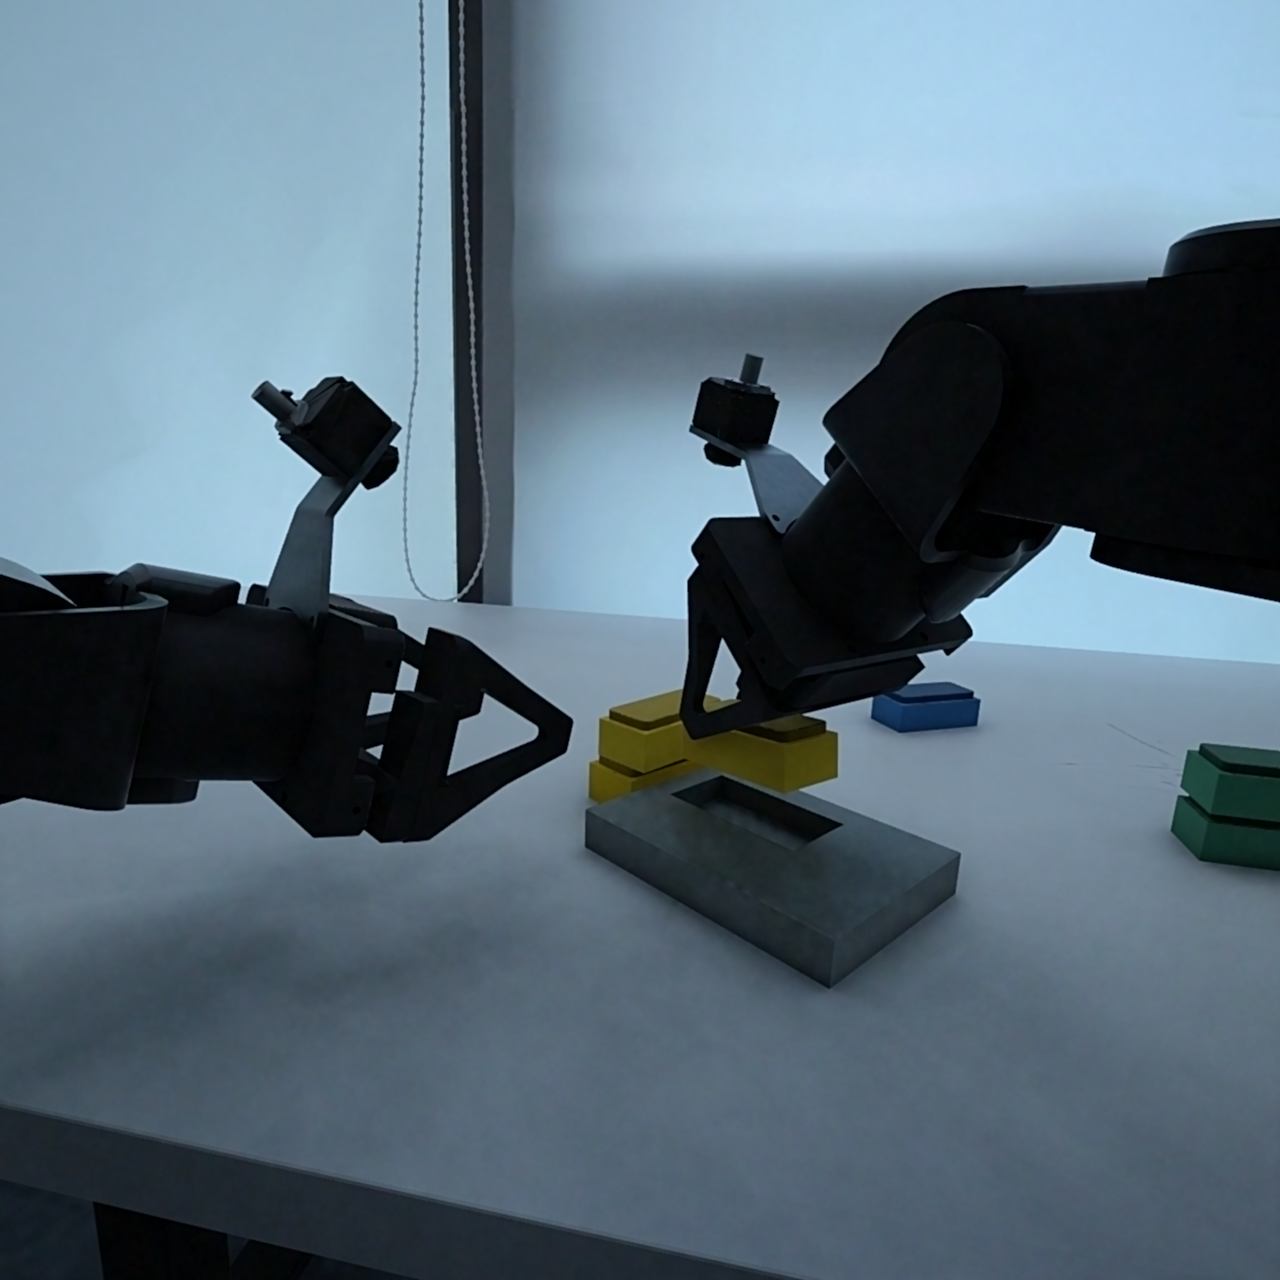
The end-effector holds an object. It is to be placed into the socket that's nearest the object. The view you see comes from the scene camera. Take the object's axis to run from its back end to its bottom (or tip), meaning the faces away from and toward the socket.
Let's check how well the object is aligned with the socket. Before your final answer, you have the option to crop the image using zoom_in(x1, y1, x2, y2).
zoom_in(570, 620, 880, 930)
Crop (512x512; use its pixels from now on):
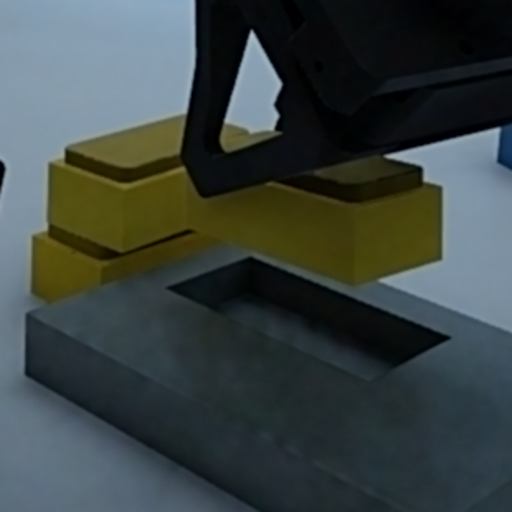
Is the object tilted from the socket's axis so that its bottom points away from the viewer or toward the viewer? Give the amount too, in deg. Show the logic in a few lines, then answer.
If it were straight, the object would be seen about 69° from end-on
It's seen about 73° from end-on
Its back end leans 73 - 69 = 4° away from the viewer, so its bottom points toward the viewer
So: 4° toward
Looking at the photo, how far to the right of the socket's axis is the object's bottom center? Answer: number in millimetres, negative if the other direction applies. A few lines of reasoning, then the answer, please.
Bottom at [308, 243], socket at [303, 312]
Gap along the axis ≈ 19.5 mm
Pushed straight in, it lands at [303, 312]
Its miss has a component of 0.5 px to the left
Scale that way ≈ 3.8 px/mm
Offset = 0.5 / 3.8 = 0.1 mm
So: -0.1
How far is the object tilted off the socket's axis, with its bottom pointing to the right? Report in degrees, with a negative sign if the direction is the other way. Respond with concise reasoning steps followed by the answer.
Bottom at [308, 243]
10 mm back along its center line: [308, 206]
If it were straight, that would be at [311, 207]
The difference has a component of 3.1 px to the left
At about 3.87 px/mm, that's 3.1 / 3.87 = 0.8 mm
Its back end leans asin(0.8 / 10) = 5° that way, so its bottom points to the right
So: 5
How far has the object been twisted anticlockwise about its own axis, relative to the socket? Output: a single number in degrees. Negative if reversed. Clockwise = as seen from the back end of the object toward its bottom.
-8
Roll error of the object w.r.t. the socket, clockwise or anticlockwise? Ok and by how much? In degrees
8° clockwise
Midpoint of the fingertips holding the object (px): [240, 166]
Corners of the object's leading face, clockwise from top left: [185, 228], [271, 207], [443, 260], [353, 287]
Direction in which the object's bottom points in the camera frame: [0.03, 0.99, 0.14]
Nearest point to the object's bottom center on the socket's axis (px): [308, 243]
